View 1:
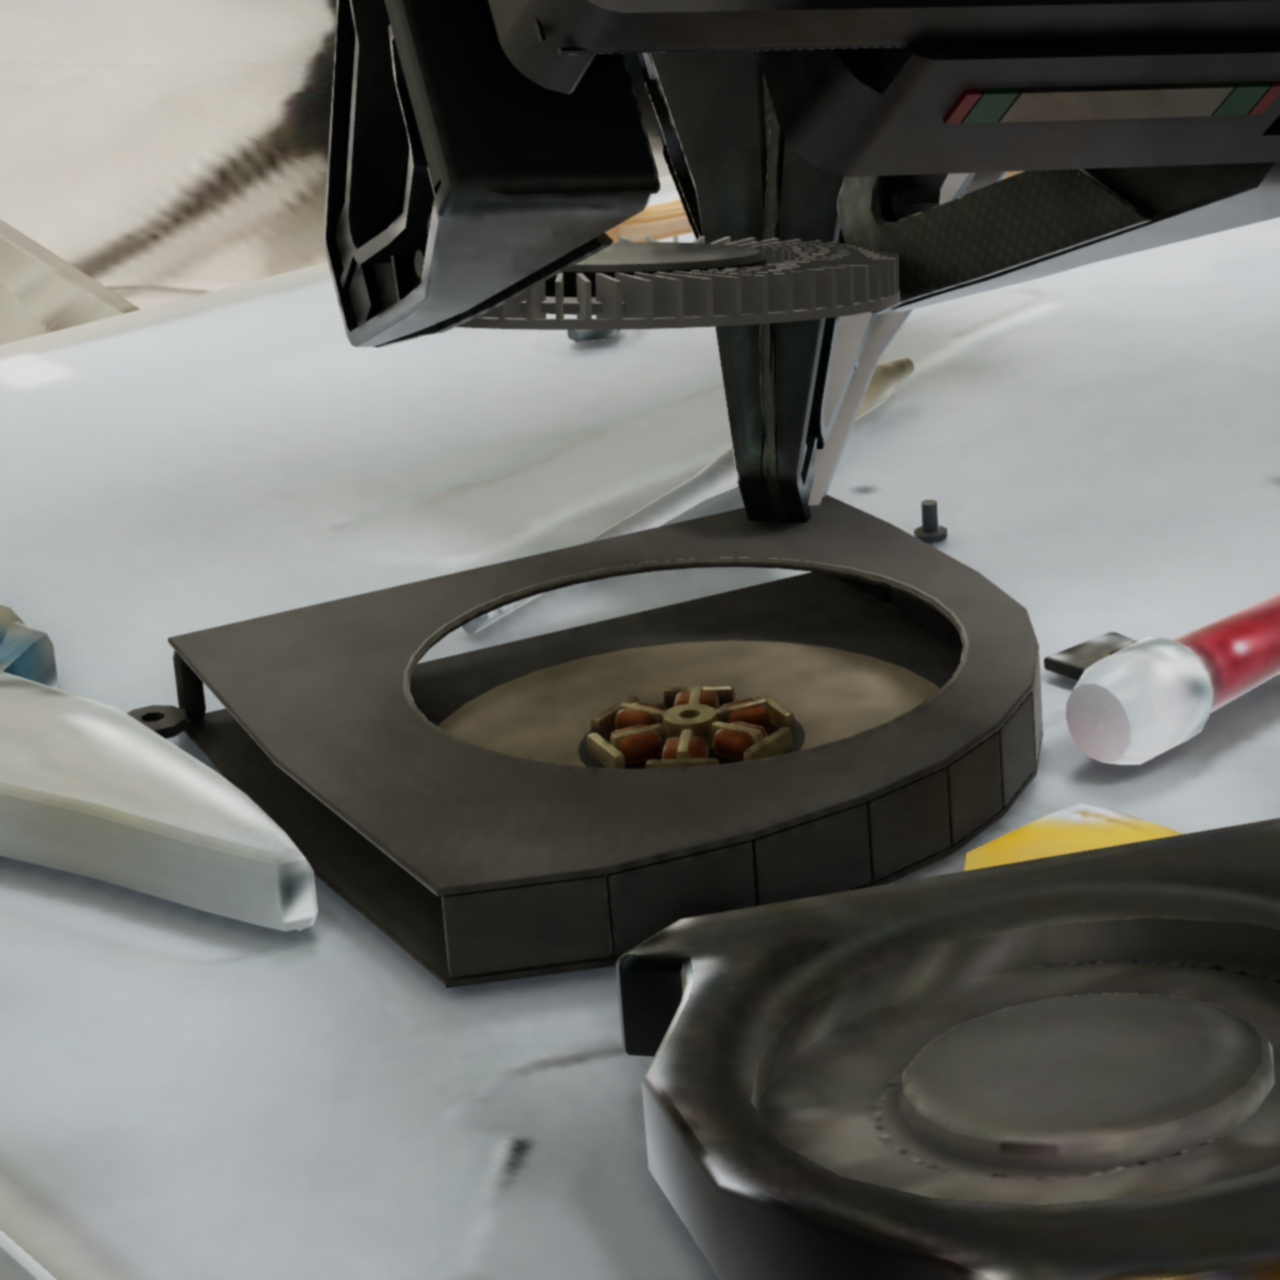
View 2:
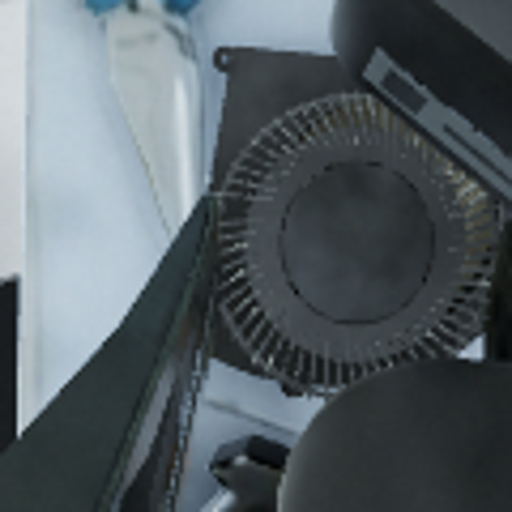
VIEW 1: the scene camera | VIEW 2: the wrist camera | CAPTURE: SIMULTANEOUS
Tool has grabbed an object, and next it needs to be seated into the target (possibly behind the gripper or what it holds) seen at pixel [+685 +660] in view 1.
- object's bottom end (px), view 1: (620,303)
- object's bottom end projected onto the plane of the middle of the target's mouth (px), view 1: (648,659)

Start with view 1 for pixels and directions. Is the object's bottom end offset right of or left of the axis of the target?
left

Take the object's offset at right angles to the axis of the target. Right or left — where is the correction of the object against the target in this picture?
Right

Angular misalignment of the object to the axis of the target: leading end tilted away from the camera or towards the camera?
towards

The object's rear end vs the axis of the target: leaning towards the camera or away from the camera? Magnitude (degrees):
13 degrees away

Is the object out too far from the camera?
Yes

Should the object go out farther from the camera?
No

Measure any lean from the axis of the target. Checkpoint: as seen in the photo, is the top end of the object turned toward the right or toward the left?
right

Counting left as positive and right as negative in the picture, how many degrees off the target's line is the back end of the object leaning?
-4°
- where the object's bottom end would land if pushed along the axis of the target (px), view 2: (372,201)
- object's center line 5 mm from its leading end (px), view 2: (357,240)
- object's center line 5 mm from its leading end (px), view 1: (620,255)
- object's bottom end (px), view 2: (356,238)
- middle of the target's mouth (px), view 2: (383,212)
